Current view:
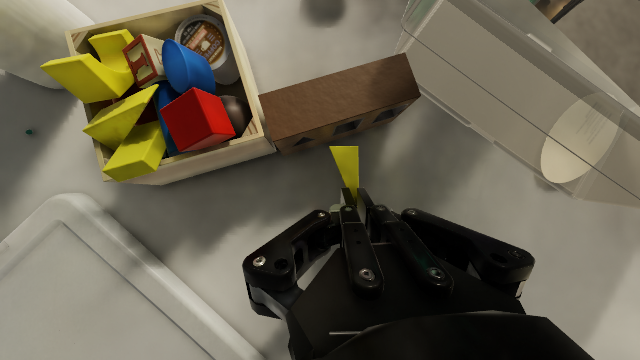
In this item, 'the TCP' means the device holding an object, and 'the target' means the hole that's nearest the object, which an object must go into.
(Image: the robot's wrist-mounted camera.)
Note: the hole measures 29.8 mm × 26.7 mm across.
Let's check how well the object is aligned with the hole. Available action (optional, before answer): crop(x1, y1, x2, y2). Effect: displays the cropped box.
crop(300, 120, 410, 230)
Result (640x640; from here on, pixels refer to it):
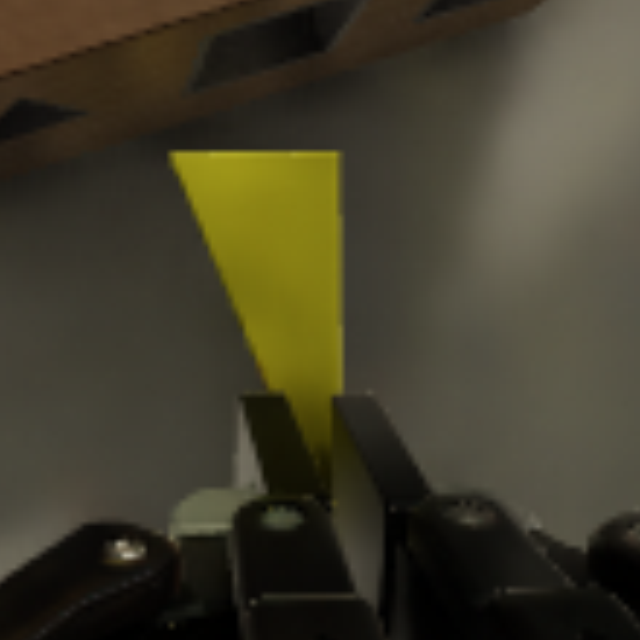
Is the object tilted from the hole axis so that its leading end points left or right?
right
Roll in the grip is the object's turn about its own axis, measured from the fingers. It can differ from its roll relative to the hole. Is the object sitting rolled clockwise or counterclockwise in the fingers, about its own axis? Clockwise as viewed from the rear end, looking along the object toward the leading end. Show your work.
Across its leading end, its midline runs from (178, 168) to (335, 165)
Square in the fingers, that would run from (178, 166) to (333, 167)
So it's rolled about 8° counterclockwise
Final answer: counterclockwise
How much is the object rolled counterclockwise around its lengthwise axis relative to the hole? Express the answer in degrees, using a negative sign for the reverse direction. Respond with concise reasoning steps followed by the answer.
Across its leading end, its midline runs from (178, 168) to (335, 165)
Matched to the hole, that would run from (178, 165) to (332, 167)
So it's rolled about 12° counterclockwise
Final answer: 12
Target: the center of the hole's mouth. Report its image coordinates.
(274, 44)
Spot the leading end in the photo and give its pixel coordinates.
(255, 166)
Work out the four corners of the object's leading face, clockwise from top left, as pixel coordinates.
(169, 153), (339, 149), (331, 178), (185, 180)
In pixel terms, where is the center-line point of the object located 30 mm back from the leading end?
(254, 351)
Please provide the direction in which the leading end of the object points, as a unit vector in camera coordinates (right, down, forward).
[0.00, -1.00, 0.00]
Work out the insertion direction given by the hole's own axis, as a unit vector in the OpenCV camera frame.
[-0.32, -0.95, 0.05]
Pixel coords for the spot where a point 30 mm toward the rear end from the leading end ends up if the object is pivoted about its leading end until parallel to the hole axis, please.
(316, 341)
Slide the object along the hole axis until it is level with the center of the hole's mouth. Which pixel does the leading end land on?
(214, 47)
